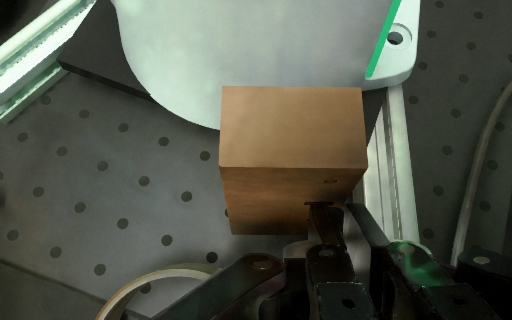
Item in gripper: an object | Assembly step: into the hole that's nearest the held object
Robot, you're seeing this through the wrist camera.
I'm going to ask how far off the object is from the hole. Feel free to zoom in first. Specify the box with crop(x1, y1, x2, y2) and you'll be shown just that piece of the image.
crop(290, 140, 400, 250)
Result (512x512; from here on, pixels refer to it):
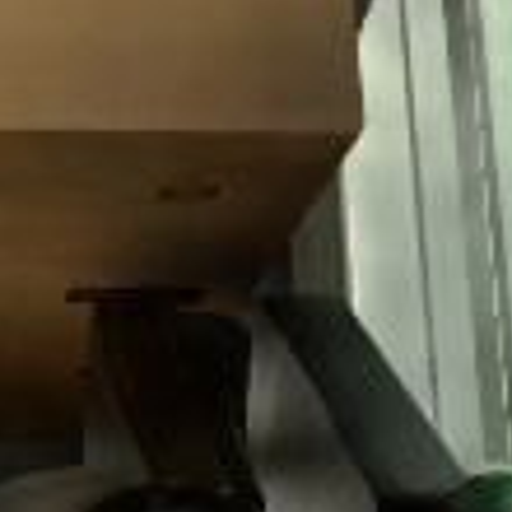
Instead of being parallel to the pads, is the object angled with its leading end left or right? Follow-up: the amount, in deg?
Hard to tell from this view: probably between 7° left and 39° right. A closer look or another angle would help.
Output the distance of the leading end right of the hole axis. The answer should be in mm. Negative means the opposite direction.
5
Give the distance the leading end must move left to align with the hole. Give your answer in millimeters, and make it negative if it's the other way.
5
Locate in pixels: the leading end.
(198, 314)
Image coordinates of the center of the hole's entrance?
(136, 295)
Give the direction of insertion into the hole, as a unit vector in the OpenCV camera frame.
[0.01, -0.93, 0.38]
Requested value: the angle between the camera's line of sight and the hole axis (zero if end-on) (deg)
74
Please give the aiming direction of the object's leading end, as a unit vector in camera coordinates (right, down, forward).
[0.01, -0.93, 0.36]
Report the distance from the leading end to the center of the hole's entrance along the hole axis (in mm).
2
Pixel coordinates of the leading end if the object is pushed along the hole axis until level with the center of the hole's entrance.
(197, 292)
